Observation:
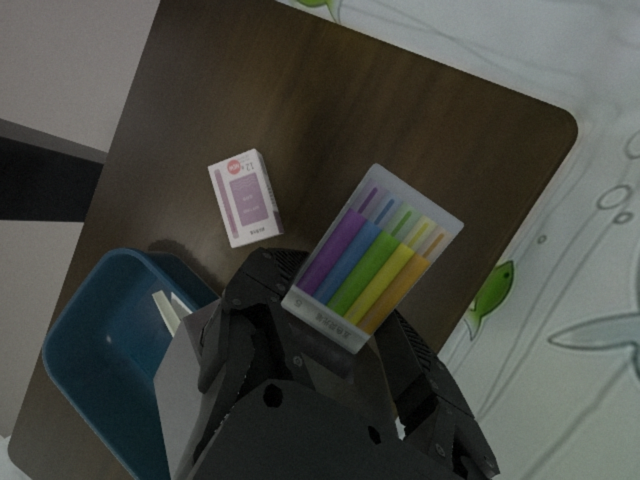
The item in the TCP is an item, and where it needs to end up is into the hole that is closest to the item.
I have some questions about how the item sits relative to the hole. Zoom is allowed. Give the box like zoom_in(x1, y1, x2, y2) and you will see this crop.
zoom_in(90, 90, 460, 460)
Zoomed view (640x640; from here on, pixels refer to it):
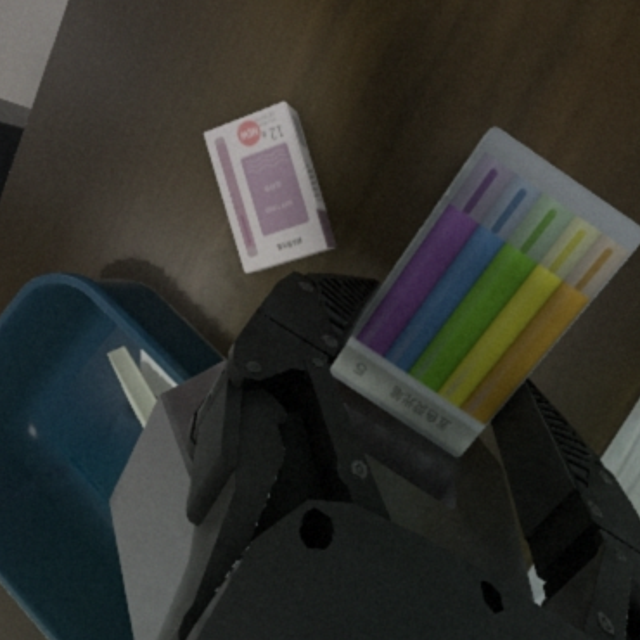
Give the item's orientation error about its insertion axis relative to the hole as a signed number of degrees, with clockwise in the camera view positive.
-6.6°
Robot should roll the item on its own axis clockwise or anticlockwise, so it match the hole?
clockwise
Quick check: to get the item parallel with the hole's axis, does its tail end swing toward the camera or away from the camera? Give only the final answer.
Away
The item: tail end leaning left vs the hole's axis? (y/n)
No
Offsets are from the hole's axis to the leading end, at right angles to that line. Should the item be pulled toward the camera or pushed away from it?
pulled
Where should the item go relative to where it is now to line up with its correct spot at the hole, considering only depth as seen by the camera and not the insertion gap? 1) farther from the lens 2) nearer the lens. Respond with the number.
2
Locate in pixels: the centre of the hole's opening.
(371, 437)
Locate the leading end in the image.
(393, 407)
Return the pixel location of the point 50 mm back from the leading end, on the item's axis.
(450, 332)
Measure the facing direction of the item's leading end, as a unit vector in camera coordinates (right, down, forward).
[-0.55, 0.81, 0.19]
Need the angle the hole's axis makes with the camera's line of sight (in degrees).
56.4°
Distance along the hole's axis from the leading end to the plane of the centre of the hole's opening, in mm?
5.5 mm
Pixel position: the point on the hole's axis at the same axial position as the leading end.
(377, 427)
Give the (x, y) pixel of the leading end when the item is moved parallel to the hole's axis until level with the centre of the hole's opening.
(387, 416)
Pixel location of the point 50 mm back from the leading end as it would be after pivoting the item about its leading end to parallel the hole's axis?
(441, 324)
